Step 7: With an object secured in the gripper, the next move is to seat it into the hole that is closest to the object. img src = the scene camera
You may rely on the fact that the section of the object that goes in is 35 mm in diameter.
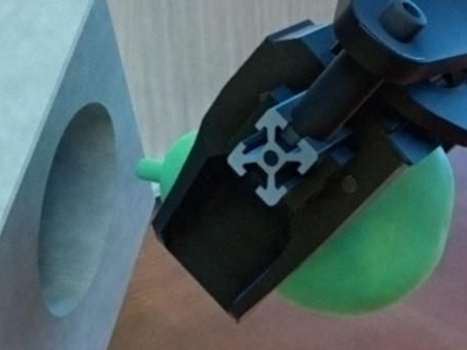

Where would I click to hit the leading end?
[138, 168]

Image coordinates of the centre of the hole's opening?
[80, 209]

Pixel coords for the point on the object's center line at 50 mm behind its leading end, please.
[387, 214]

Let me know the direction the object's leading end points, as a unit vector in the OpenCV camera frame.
[-0.89, -0.20, 0.41]

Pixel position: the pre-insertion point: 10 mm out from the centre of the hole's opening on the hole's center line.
[131, 218]

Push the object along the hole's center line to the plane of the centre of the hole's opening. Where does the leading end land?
[116, 164]

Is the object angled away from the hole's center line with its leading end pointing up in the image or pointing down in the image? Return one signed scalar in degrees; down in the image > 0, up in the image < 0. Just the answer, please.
-1

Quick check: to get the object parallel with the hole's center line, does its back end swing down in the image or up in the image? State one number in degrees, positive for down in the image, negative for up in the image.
-1

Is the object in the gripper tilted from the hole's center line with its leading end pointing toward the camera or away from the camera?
Away

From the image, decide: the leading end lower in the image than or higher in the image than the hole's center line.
Higher

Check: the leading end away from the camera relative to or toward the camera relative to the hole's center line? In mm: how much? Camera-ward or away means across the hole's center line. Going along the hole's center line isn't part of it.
Away, 17.5 mm

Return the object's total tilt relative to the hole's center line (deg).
7°

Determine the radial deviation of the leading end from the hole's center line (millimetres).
20.1 mm
